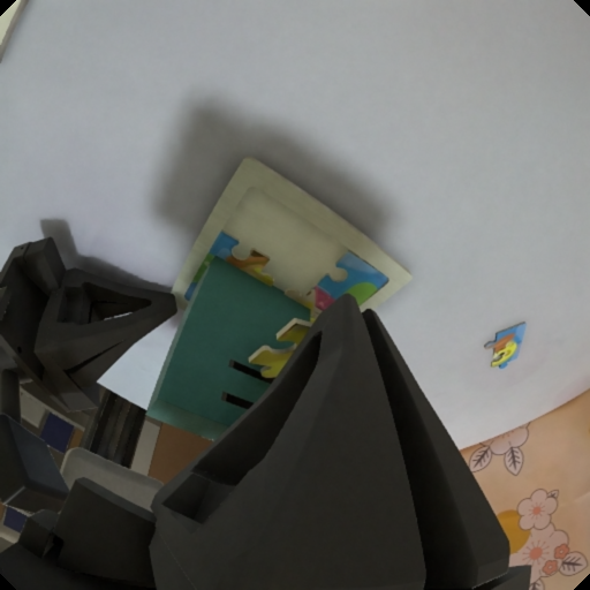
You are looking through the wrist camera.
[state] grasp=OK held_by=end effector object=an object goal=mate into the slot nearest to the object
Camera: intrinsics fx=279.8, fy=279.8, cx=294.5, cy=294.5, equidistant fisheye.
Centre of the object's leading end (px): (266, 375)
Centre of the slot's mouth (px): (265, 377)
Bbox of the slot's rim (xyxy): [232, 361, 294, 392]
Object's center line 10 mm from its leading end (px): (279, 366)
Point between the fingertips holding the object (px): (348, 311)
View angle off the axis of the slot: 40°
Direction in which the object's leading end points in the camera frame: [-0.60, 0.57, 0.56]
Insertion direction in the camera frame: [-0.59, 0.57, 0.57]
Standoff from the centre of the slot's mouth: 1.2 mm
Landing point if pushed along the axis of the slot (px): (264, 376)
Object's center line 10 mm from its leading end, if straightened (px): (279, 366)

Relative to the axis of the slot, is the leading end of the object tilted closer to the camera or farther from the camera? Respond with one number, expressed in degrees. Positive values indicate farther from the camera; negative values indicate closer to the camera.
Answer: -1

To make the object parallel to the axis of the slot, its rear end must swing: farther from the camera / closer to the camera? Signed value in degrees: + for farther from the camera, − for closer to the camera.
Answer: -1

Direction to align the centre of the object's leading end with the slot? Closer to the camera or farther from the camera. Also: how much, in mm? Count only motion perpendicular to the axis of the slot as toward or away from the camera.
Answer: 0.4 mm closer

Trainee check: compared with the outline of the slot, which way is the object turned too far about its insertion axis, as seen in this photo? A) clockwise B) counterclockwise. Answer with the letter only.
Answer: B

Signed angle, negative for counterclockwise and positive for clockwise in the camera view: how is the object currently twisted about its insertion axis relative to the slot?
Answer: -16°

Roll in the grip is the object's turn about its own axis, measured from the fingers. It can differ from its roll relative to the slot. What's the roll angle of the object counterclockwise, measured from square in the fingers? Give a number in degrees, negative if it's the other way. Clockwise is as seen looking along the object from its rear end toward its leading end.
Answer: 25
